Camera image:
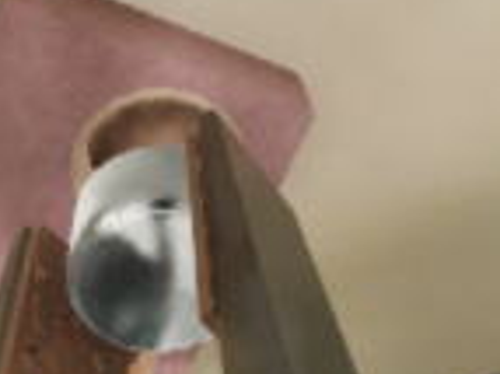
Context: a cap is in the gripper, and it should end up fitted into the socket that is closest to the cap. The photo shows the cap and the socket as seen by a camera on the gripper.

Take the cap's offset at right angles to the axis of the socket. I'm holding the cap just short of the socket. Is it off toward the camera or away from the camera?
It's off away from the camera.
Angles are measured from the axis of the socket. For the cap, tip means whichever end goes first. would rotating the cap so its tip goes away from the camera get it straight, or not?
yes
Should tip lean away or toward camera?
away
